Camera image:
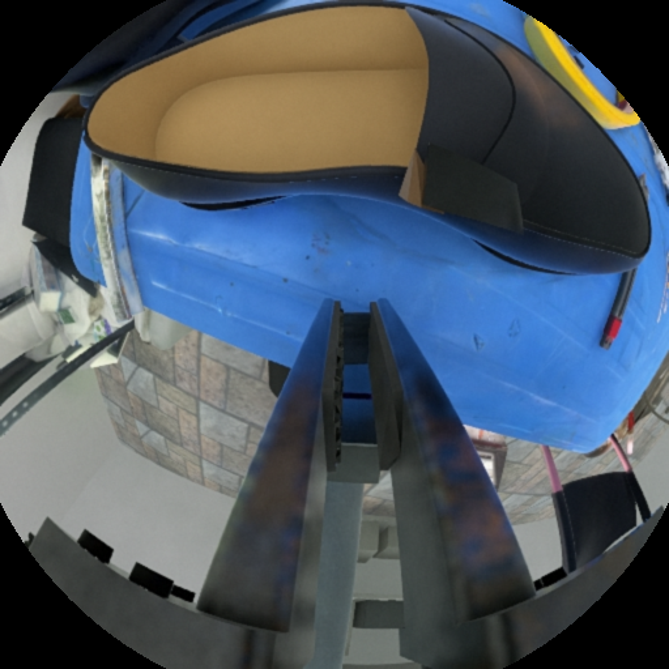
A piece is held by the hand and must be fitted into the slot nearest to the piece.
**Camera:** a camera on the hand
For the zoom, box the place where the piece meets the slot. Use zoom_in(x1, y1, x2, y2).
zoom_in(270, 270, 410, 410)
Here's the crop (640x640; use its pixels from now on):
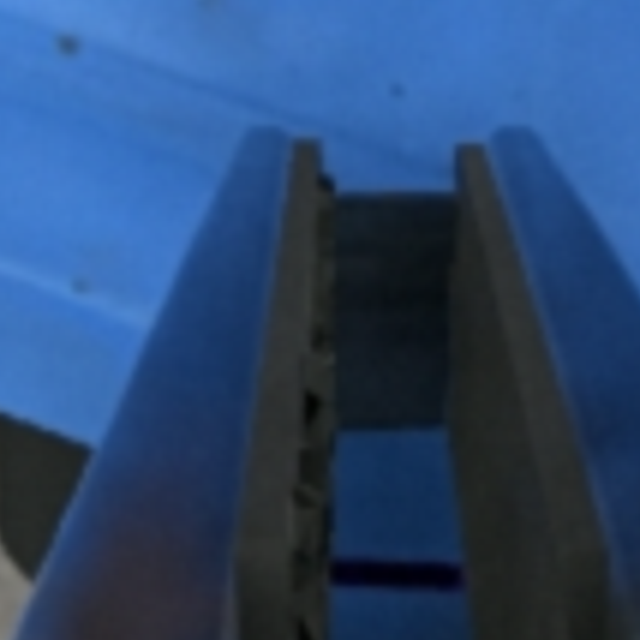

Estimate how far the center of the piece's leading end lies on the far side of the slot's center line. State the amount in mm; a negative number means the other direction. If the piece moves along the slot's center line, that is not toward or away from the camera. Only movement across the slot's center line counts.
2.1

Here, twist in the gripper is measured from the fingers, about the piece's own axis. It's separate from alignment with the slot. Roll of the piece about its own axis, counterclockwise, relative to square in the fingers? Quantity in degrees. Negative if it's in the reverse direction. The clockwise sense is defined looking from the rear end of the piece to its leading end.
6

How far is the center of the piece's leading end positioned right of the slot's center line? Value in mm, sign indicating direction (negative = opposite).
-0.7

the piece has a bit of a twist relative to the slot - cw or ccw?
ccw
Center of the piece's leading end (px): [389, 430]
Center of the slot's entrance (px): [393, 574]
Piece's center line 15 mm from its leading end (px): [394, 257]
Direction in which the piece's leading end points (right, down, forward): [0.01, 0.90, 0.44]
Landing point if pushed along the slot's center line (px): [385, 558]
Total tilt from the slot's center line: 1°
